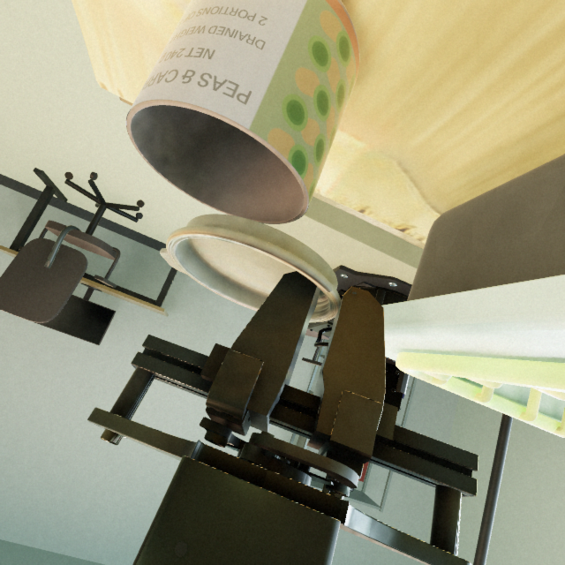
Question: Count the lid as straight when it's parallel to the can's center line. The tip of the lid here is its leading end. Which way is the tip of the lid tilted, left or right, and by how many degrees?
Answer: Right, 2 degrees
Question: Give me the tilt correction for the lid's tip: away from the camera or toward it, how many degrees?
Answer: Toward the camera, 7°
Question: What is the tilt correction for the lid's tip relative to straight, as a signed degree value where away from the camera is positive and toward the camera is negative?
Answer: -7°
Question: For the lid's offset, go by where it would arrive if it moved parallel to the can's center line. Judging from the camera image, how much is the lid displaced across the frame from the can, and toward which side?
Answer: 25 mm toward the right
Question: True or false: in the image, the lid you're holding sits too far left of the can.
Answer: False
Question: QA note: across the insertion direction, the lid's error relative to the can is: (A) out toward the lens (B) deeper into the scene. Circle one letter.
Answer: B
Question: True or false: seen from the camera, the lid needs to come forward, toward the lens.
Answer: True
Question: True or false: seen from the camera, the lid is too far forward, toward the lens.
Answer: False
